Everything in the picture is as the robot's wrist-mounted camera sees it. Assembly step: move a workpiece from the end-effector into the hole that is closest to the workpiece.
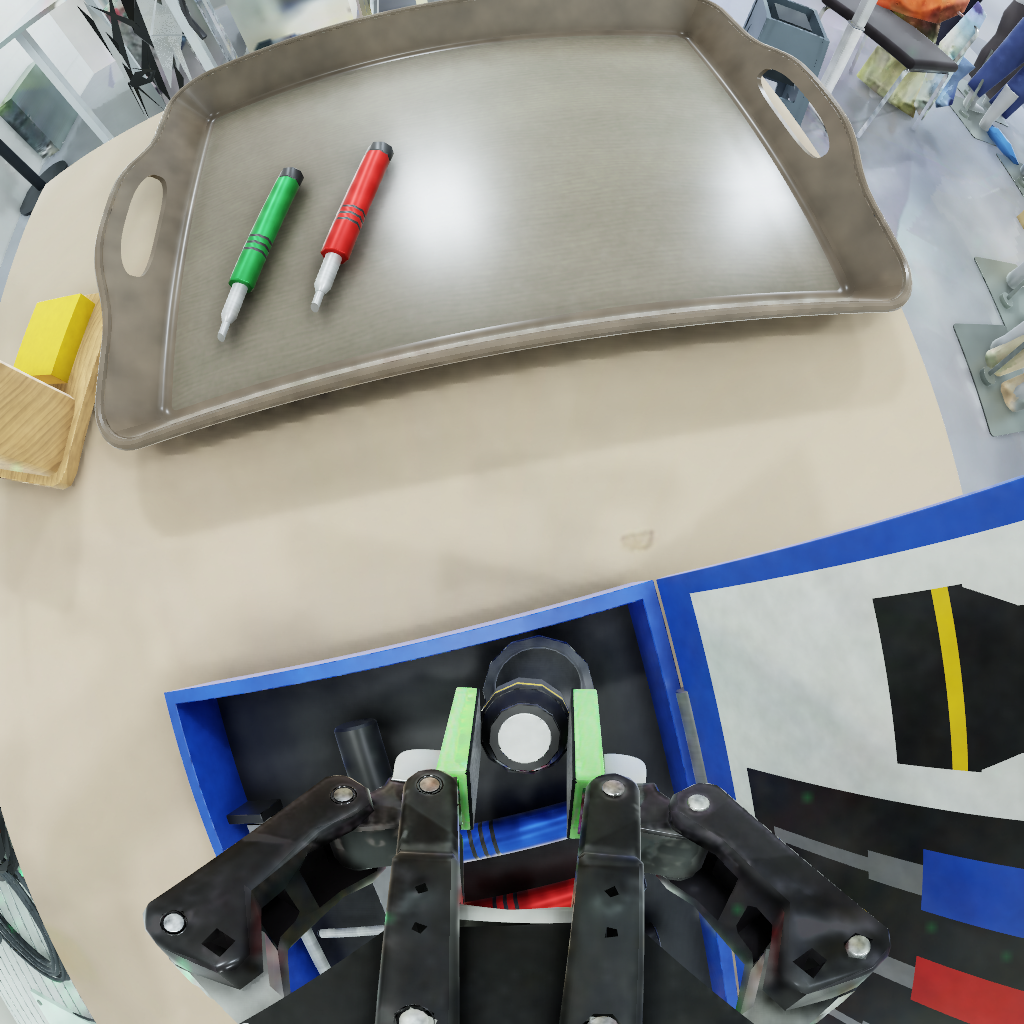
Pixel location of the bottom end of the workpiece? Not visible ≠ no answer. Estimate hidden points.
(526, 719)

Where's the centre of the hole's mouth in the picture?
(538, 691)

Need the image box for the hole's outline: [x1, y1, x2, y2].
[493, 647, 582, 733]

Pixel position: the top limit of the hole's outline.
(538, 646)

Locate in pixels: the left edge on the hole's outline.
(493, 691)

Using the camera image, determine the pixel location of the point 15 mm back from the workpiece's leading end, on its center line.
(525, 730)

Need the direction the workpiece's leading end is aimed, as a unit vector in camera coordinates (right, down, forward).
[0.05, 0.17, 0.98]

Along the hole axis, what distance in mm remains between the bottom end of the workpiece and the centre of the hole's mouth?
Unclear when looking along the axis: probably 0 to 15 mm. A side view would settle it.

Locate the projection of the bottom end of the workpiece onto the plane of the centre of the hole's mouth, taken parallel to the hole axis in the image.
(526, 710)

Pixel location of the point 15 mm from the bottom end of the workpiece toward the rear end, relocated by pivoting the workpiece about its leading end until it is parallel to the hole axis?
(525, 730)

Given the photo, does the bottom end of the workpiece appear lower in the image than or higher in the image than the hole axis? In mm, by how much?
7.1 mm lower

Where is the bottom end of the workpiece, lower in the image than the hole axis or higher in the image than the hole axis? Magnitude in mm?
7.1 mm lower

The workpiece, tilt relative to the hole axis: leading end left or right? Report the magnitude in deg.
1° right

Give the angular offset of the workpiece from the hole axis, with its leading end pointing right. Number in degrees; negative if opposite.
+1

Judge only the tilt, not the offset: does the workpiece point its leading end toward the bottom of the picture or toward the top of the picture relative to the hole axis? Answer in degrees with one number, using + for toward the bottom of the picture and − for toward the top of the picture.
+1

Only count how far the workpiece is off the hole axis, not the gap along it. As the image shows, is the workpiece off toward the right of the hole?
No

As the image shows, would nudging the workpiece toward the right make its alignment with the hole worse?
No
